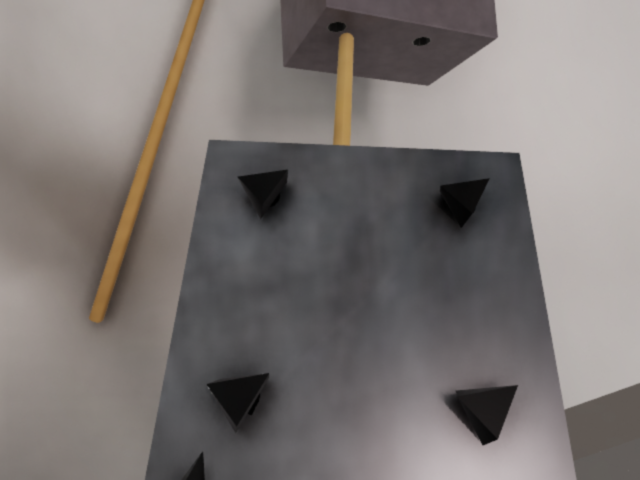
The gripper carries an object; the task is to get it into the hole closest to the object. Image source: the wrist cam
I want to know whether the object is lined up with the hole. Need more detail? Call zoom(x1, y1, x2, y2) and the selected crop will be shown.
zoom(300, 0, 410, 110)
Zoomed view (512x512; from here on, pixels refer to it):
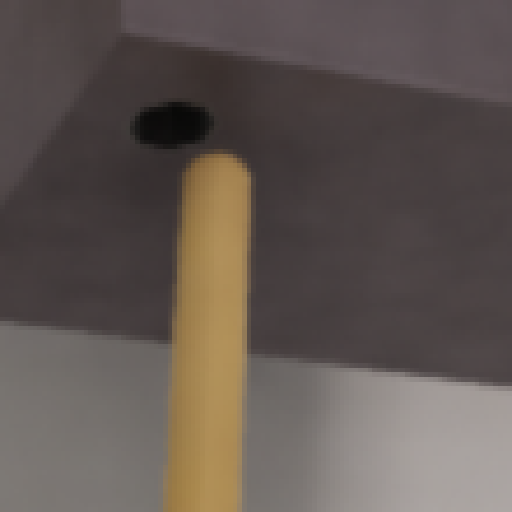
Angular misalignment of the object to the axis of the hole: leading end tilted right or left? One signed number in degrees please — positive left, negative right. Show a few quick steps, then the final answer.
Leading end at [217, 164]
20 mm back along its center line: [205, 423]
If it were straight, that would be at [233, 437]
The difference has a component of 27.1 px left
At about 14.46 px/mm, that's 27.1 / 14.46 = 1.9 mm
Its back end leans asin(1.9 / 20) = 5° that way, so its leading end points right
Final answer: -5
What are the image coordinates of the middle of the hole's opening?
[172, 126]
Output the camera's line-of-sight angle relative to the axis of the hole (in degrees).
61°
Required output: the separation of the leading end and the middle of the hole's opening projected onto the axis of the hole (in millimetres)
3.0 mm
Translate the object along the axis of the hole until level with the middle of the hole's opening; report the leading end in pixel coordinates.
[215, 124]
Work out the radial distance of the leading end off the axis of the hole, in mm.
3.0 mm
